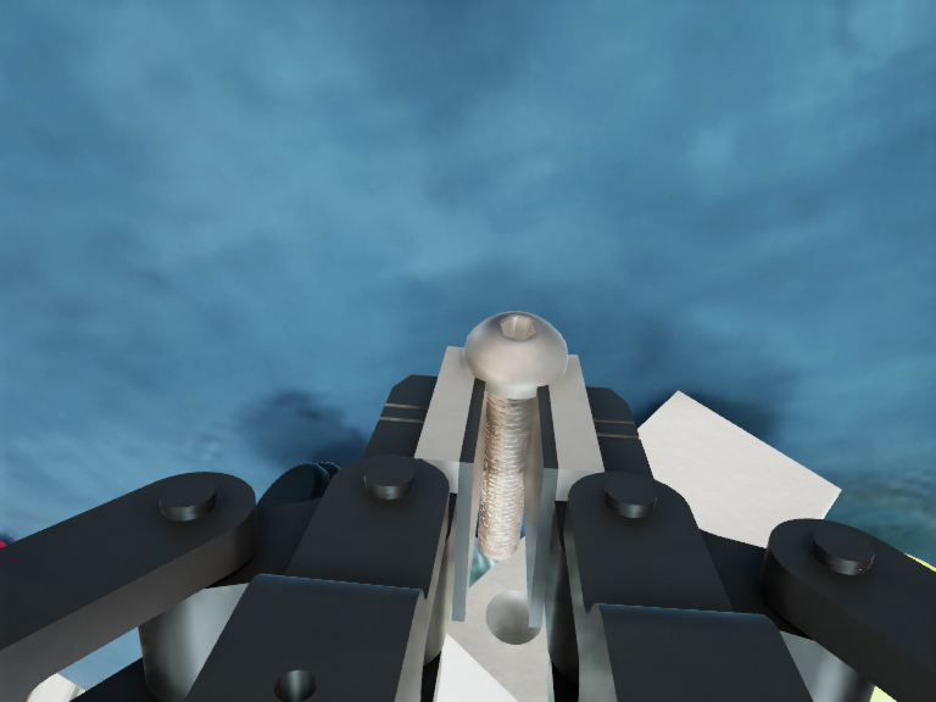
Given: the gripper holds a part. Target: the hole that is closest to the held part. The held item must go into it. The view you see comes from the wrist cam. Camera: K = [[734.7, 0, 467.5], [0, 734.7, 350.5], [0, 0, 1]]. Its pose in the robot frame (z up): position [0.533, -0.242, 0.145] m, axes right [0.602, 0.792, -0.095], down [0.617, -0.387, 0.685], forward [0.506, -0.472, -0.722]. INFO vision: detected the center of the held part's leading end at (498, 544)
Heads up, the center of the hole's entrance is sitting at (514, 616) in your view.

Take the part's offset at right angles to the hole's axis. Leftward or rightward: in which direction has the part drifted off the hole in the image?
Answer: Leftward

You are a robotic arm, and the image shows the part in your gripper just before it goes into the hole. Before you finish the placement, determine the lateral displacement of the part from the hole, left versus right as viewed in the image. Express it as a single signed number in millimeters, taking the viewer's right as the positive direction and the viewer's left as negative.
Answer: -5.0 mm
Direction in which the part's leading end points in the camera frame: [-0.02, 0.73, 0.69]

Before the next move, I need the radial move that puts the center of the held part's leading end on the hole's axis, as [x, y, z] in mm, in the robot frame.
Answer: [3.1, 3.8, 1.9]

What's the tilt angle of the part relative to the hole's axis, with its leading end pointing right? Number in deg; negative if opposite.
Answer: 0.5
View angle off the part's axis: 32.1°
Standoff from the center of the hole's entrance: 23.8 mm

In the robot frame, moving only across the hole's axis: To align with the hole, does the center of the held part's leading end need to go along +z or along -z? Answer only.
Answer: +z
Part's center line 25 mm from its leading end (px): (505, 461)
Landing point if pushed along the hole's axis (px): (491, 605)

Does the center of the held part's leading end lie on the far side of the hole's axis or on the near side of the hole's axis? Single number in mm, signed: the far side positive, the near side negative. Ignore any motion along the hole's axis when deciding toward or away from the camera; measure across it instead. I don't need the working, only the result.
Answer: 1.6

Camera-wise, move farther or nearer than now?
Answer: Nearer
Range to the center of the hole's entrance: 16.3 cm
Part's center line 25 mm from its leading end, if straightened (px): (507, 462)

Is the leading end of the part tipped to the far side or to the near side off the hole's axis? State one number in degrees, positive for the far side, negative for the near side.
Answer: -0.3
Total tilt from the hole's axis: 0.6°
